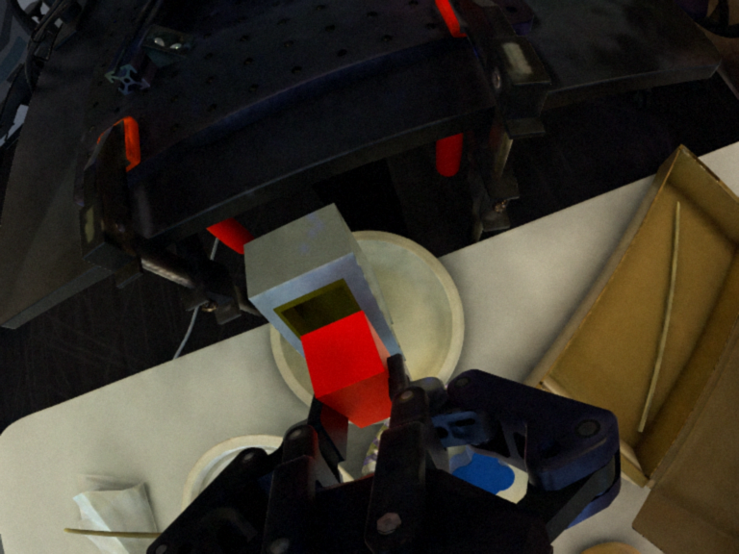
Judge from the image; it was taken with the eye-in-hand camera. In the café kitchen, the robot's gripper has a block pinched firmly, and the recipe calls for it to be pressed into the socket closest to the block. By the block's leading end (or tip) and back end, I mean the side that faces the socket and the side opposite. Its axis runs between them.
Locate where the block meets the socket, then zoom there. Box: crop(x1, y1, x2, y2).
crop(240, 220, 490, 470)
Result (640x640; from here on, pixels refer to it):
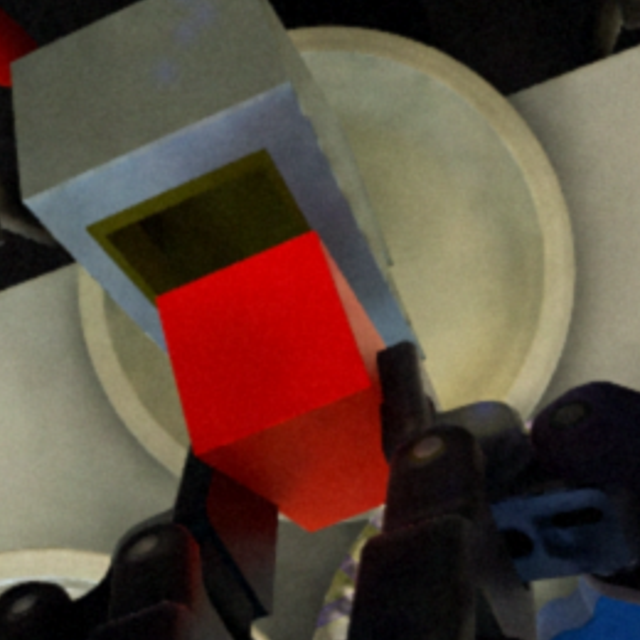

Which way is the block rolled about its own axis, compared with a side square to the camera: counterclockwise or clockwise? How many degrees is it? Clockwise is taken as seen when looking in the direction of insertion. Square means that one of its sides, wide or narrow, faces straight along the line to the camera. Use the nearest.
Counterclockwise, 10.1°

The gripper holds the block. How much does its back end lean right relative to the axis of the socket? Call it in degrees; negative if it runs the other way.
0.3

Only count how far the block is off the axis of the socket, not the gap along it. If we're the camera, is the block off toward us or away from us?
toward us

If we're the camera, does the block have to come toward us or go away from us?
away from us

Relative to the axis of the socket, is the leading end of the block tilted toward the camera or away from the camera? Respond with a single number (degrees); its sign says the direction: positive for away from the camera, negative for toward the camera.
-3.5

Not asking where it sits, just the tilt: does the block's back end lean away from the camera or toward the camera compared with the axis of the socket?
Away

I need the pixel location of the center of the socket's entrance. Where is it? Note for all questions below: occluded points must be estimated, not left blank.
(243, 285)

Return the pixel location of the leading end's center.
(289, 333)

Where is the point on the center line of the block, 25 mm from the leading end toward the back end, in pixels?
(328, 451)

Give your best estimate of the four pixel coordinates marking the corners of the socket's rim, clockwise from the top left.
(104, 235), (262, 165), (355, 324), (229, 376)

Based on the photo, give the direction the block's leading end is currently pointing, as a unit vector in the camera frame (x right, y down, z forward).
[-0.30, -0.74, 0.61]

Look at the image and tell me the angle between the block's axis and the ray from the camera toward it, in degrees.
62.2°

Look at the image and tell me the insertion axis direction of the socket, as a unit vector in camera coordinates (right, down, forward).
[-0.29, -0.70, 0.65]

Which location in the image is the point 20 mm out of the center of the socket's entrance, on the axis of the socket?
(268, 370)

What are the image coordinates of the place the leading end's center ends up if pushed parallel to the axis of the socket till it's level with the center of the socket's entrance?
(269, 271)
